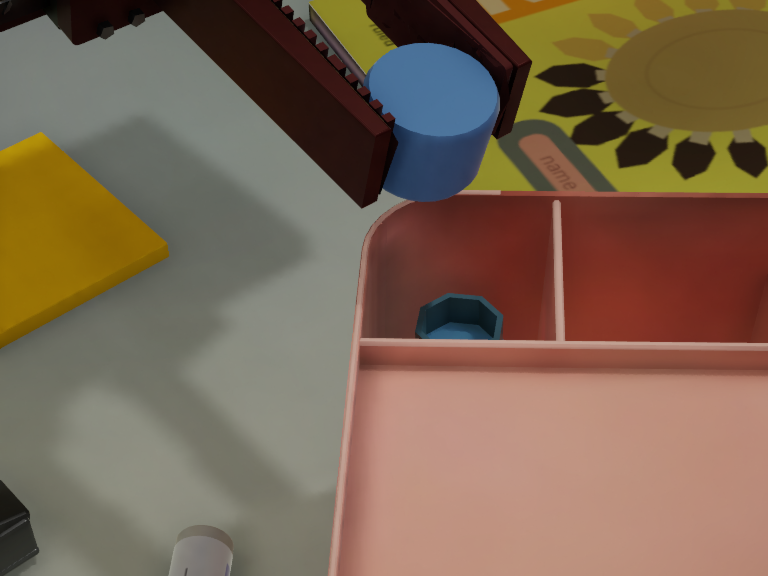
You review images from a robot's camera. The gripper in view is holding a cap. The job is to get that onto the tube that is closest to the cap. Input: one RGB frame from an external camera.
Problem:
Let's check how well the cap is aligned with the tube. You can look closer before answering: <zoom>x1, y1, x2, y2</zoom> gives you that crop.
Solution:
<zoom>260, 0, 690, 430</zoom>
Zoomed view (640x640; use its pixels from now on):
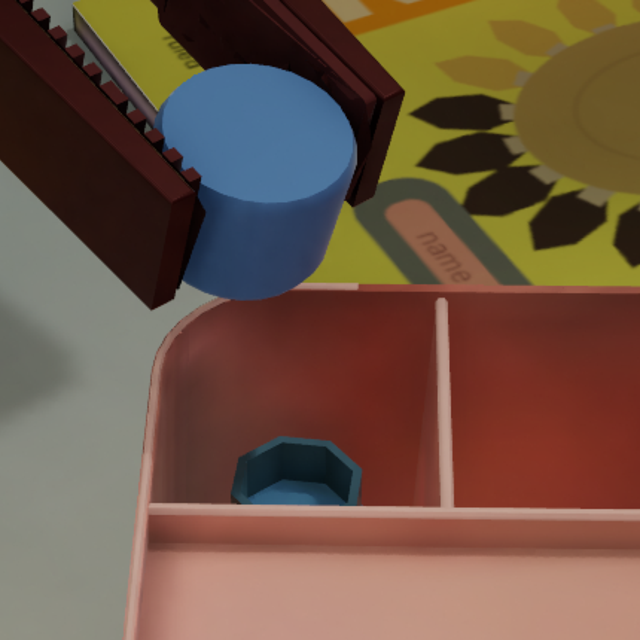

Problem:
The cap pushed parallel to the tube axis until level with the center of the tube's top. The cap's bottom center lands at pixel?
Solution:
(238, 461)

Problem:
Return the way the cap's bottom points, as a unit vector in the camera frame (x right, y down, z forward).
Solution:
[-0.12, 0.60, 0.79]

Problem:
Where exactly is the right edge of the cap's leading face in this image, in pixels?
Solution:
(324, 245)

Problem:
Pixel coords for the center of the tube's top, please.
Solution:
(296, 481)

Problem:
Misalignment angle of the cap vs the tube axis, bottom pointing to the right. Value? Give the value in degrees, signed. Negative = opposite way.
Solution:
-8.6

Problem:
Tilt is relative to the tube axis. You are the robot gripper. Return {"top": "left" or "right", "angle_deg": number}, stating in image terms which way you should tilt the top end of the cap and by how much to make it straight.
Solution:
{"top": "left", "angle_deg": 8.6}

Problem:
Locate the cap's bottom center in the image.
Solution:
(236, 235)

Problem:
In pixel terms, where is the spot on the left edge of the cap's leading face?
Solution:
(146, 226)

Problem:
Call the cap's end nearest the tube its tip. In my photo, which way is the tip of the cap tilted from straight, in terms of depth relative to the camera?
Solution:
Away from the camera

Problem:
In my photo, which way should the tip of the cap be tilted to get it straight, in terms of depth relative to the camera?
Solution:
Toward the camera

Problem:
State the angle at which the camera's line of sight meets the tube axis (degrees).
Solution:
44.9

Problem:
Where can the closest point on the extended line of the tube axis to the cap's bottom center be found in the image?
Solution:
(300, 255)

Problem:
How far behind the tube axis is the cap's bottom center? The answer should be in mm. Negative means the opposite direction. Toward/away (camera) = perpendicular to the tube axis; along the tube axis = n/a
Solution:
4.4

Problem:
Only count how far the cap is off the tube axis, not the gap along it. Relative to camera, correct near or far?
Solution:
Near

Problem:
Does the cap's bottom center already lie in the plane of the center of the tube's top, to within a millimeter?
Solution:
No

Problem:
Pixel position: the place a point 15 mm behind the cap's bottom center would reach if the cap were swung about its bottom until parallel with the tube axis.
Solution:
(235, 150)
